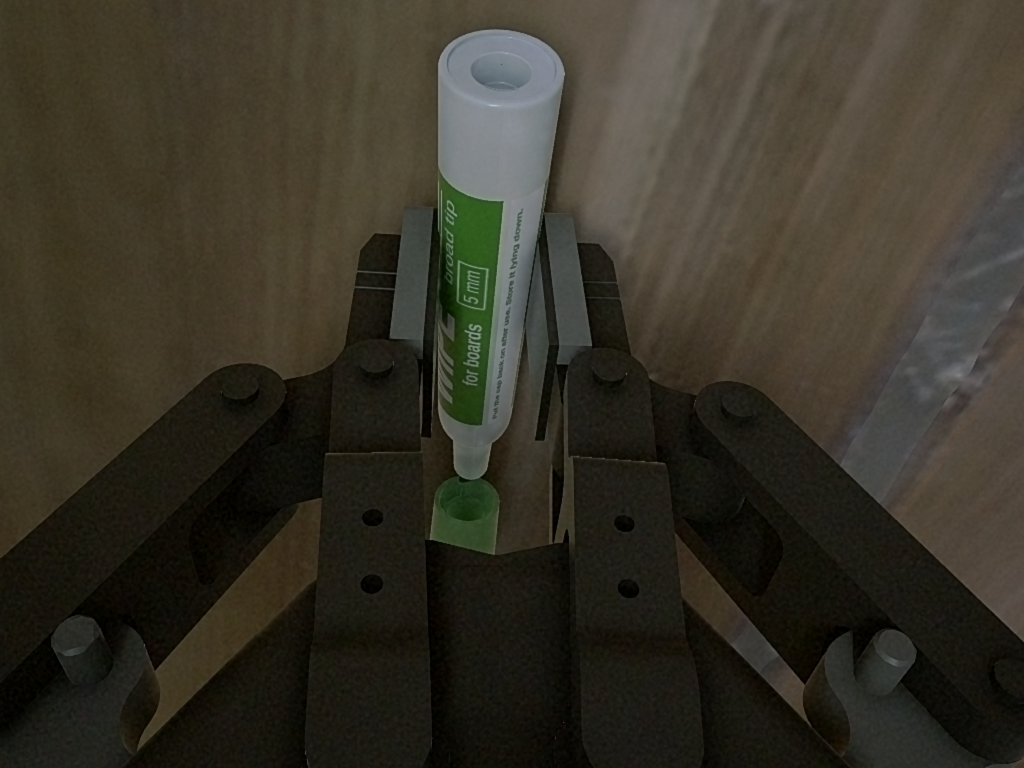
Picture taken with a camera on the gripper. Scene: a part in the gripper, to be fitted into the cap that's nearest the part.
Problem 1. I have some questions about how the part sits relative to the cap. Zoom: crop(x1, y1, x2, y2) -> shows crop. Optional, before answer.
crop(350, 360, 580, 590)
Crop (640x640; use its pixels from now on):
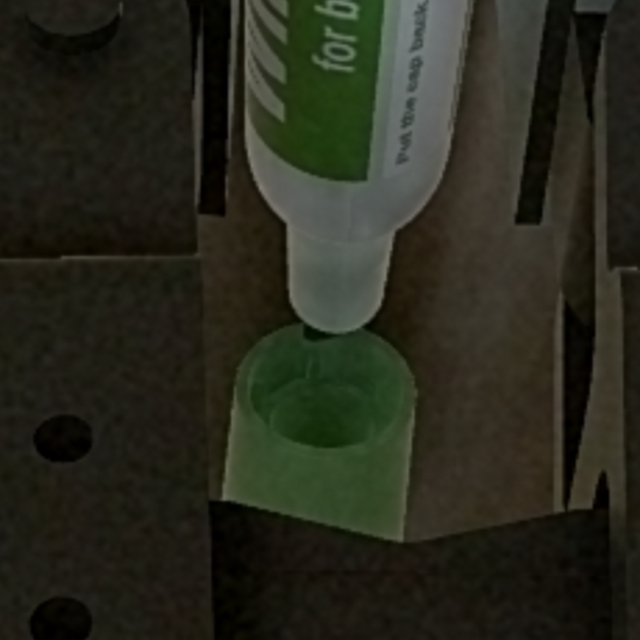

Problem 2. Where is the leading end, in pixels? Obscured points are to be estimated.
(322, 335)

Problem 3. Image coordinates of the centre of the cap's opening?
(326, 387)

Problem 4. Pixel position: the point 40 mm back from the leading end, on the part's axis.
(341, 66)

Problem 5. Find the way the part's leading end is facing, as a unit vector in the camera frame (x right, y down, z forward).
[-0.08, 0.59, 0.80]

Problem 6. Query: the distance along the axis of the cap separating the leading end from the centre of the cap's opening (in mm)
0.5 mm

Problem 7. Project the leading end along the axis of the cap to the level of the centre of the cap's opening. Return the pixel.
(321, 339)

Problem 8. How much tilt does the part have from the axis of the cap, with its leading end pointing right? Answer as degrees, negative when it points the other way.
+0.7

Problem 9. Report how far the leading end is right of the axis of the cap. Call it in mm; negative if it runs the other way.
-0.8

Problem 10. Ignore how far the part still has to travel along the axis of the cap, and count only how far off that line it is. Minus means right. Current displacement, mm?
0.8 mm

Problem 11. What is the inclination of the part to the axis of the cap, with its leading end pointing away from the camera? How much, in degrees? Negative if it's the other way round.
+11.7

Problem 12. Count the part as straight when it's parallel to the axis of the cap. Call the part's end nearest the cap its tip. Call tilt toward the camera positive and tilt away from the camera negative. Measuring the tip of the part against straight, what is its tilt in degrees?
-11.7°

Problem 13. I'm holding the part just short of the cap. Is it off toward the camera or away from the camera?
It's off away from the camera.

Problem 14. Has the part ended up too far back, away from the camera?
Yes
